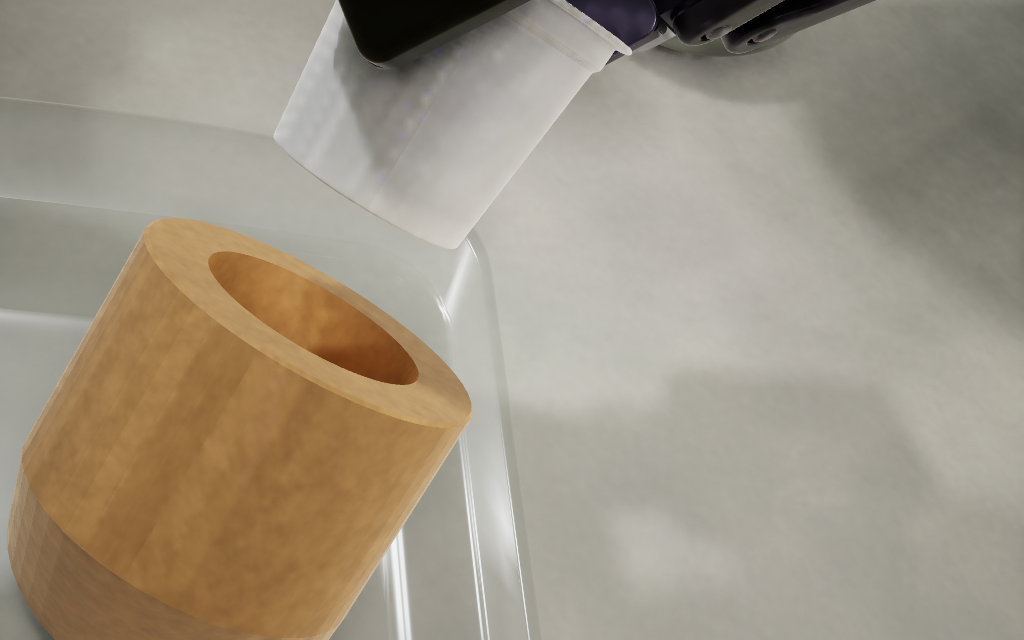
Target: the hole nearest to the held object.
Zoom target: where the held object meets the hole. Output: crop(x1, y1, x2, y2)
crop(60, 0, 670, 610)
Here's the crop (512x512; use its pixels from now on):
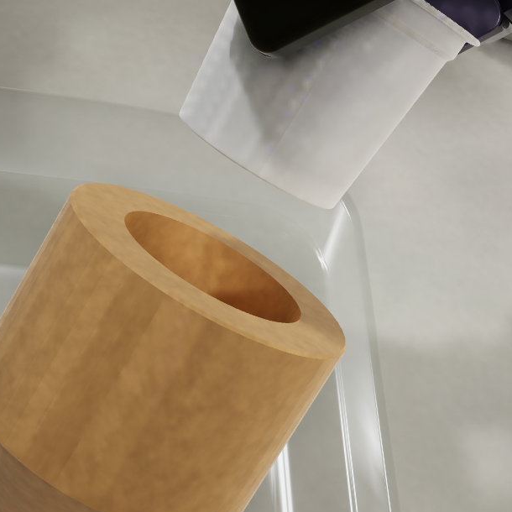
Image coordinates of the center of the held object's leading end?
[257, 161]
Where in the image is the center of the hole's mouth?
[214, 265]
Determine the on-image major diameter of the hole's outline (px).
202 px
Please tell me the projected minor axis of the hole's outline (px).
52 px
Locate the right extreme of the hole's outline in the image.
[300, 316]
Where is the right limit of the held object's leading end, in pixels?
[333, 208]
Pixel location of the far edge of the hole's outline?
[226, 244]
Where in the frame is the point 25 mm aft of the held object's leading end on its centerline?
[322, 54]
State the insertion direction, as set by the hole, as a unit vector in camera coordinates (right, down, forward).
[-0.53, 0.83, 0.19]
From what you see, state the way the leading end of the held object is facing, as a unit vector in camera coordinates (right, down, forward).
[-0.53, 0.83, 0.16]
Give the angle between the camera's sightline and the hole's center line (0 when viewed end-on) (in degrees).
75.1°
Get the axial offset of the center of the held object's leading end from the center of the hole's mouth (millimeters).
23.1 mm
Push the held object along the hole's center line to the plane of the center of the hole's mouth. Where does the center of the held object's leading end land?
[200, 256]
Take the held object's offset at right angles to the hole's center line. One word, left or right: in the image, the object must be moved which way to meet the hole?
right
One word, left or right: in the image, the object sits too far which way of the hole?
left
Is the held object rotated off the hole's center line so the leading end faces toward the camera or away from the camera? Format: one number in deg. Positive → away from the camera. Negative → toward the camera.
-1.3
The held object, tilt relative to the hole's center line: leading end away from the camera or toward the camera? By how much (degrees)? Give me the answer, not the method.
toward, 1.3°
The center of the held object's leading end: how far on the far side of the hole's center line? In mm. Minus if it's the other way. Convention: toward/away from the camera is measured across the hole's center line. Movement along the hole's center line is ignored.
0.5
